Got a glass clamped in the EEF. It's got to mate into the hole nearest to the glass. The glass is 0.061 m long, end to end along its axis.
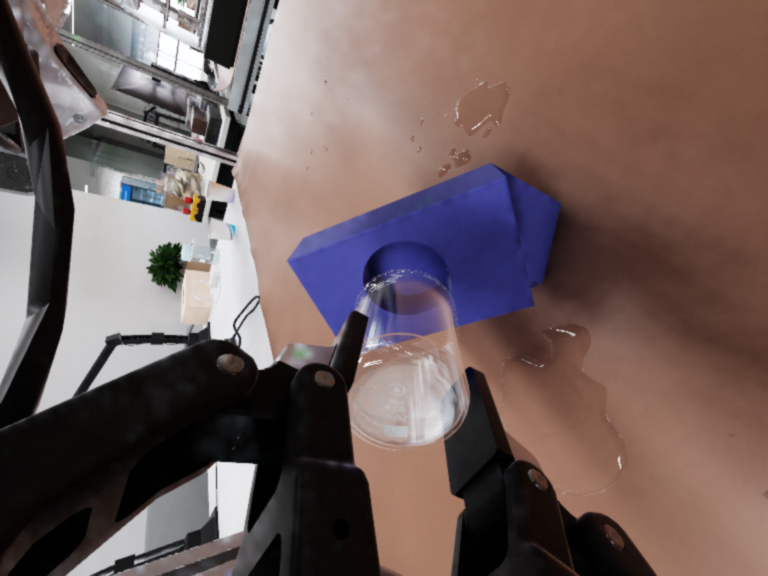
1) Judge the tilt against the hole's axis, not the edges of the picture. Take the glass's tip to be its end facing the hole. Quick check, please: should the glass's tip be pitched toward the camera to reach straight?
Yes
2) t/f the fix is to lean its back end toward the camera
false
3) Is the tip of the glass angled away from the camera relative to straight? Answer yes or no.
yes
